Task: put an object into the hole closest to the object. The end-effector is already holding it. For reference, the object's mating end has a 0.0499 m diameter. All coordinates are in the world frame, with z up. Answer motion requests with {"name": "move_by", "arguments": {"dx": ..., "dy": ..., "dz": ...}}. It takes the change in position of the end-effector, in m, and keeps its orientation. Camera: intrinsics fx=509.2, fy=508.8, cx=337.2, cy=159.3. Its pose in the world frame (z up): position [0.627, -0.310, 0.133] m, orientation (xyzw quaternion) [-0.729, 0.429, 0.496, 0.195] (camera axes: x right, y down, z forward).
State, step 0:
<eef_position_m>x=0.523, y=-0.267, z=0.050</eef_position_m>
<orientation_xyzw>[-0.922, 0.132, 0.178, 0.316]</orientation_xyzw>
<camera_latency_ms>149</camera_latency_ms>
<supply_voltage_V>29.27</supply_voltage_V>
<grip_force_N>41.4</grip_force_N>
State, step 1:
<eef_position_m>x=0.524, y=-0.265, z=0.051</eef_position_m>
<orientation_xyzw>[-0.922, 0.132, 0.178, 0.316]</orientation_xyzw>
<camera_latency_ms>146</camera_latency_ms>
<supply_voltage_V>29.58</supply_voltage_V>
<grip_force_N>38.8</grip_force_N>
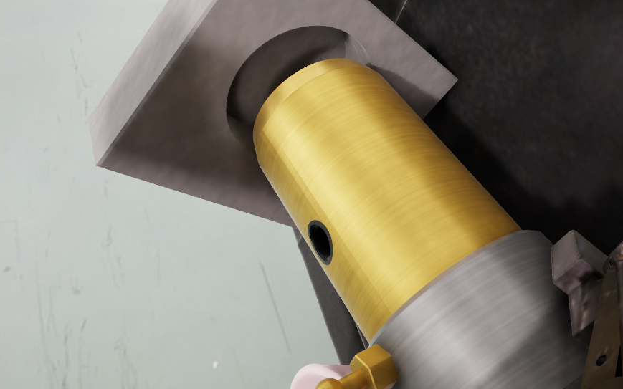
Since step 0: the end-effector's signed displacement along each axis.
x=0.001, y=0.002, z=0.001
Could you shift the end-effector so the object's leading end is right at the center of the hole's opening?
{"name": "move_by", "arguments": {"dx": 0.004, "dy": 0.005, "dz": 0.003}}
